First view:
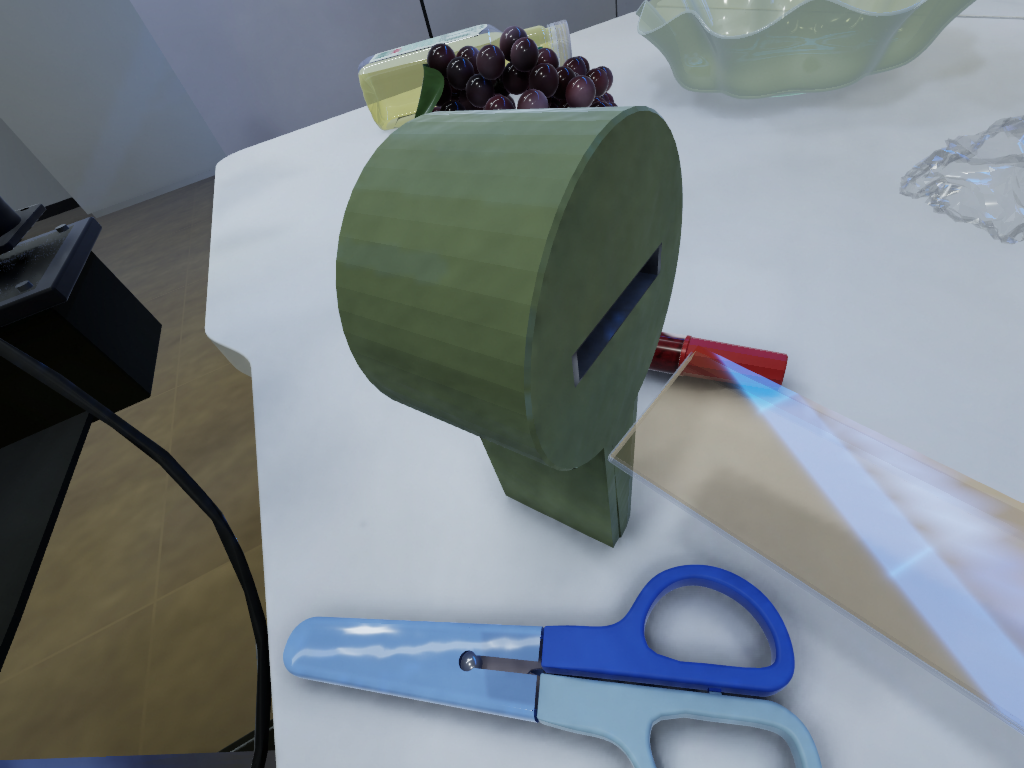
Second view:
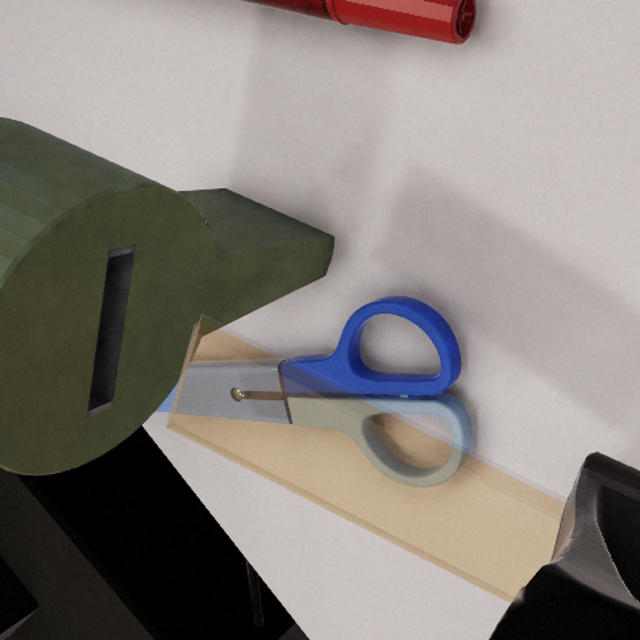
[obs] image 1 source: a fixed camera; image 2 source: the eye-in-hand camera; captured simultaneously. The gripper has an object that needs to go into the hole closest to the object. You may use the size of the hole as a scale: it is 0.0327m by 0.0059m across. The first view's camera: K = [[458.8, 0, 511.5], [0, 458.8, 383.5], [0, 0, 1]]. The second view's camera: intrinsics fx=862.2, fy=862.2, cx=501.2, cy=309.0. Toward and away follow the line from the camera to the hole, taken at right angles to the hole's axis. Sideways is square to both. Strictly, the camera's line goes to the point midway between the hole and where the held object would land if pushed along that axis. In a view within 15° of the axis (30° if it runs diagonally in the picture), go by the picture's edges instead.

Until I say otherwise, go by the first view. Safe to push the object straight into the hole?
No. Swing the object's rear end 13° toward the top of the picture and 2° nearer to the camera, pivoting on its leading end. Roll it 4° clockwise, as seen from its rear end. Move the object 13 mm toward the top of the picture. Then guide it straight in.
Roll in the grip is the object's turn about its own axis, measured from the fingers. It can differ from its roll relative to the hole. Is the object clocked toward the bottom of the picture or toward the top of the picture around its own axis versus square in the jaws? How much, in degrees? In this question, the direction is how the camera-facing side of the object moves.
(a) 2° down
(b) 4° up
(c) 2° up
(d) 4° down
d
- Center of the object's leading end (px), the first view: (655, 398)
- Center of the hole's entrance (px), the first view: (622, 308)
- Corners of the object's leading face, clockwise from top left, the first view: (696, 344), (694, 350), (607, 460), (608, 455)
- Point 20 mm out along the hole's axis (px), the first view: (748, 334)
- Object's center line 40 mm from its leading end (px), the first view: (927, 552)
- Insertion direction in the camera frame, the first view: [-0.82, -0.28, 0.50]
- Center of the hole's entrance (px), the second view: (110, 333)
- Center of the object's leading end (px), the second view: (182, 372)
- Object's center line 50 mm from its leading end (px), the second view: (403, 484)
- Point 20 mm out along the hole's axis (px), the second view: (193, 376)
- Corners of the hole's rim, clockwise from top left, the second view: (108, 257), (133, 251), (112, 400), (88, 411)
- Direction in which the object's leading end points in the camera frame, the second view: [-0.89, -0.45, 0.04]
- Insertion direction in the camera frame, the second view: [-0.88, -0.39, 0.26]
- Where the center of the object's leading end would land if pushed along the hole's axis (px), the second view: (146, 353)
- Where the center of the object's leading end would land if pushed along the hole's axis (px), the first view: (604, 383)
